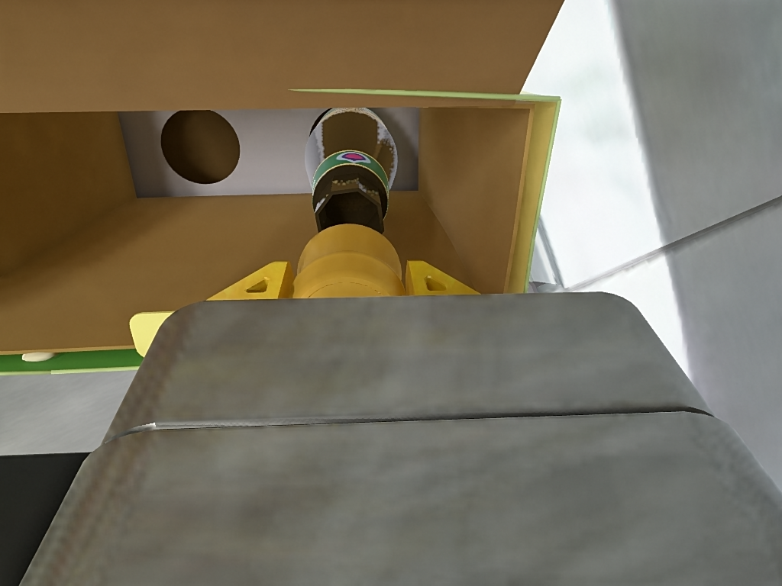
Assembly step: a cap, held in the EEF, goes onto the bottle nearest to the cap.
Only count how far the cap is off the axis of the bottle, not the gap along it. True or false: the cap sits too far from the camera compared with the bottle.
True
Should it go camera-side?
Yes.
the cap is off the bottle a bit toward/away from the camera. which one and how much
away, 5.9 mm
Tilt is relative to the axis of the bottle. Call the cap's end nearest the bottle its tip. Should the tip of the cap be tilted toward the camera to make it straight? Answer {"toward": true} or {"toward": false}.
{"toward": false}
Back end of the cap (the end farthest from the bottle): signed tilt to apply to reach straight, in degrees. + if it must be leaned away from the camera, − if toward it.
-3°
